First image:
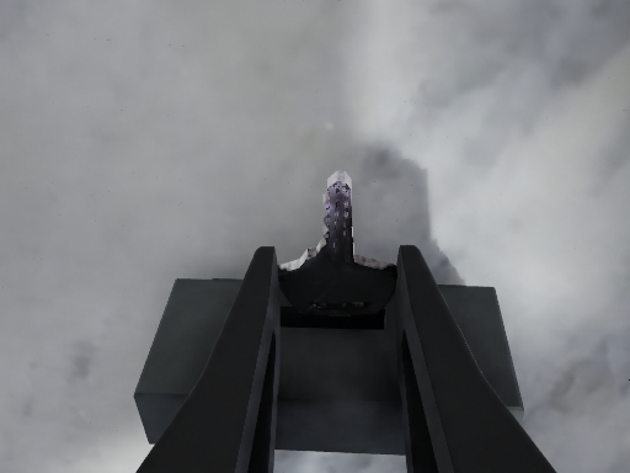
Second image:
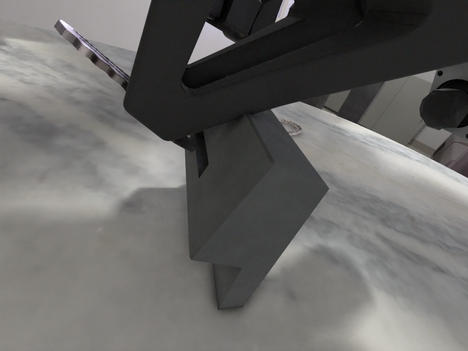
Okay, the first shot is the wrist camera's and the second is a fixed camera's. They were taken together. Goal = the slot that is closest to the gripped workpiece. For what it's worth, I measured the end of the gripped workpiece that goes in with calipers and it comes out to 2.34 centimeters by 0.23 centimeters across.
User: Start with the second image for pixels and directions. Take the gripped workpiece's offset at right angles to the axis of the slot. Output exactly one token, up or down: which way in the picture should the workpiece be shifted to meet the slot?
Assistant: down

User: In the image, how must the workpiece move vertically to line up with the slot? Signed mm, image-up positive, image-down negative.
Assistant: -1.4 mm

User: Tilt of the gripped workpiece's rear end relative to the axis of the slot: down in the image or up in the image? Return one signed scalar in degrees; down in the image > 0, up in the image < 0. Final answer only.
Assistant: -16

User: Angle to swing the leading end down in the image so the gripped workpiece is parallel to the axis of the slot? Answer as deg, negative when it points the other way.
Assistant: -16

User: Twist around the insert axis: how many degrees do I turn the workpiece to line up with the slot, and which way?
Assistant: 2°, clockwise

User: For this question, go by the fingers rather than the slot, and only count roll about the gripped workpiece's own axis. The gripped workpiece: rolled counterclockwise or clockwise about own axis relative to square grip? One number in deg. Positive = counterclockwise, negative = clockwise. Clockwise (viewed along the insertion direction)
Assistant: -2

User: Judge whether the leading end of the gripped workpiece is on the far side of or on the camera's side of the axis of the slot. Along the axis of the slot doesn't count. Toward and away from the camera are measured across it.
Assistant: far side

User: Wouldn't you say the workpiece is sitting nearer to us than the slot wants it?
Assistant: No

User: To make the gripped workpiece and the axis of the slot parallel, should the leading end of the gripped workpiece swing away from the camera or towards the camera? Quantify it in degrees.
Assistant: towards, 7°
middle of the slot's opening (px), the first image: (323, 317)
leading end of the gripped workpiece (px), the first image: (337, 311)
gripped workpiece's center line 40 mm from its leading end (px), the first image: (339, 199)
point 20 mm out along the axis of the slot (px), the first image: (321, 247)
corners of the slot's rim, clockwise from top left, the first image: (263, 305), (385, 309), (386, 330), (259, 326)
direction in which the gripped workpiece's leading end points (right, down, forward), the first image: [0.02, 0.57, 0.82]
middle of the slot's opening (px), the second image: (200, 147)
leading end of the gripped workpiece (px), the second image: (195, 140)
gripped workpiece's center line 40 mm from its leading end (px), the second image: (81, 42)
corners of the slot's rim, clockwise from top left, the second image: (201, 121), (208, 163), (198, 178), (194, 134)
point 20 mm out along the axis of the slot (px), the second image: (142, 122)
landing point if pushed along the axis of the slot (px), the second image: (199, 142)
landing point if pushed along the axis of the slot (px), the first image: (337, 317)

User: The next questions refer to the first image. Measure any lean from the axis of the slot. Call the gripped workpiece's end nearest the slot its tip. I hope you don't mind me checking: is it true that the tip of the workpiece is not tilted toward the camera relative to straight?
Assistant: Yes

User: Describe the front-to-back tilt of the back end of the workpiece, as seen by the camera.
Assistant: Leaning toward the camera

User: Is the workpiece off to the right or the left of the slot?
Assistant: It's off to the right.
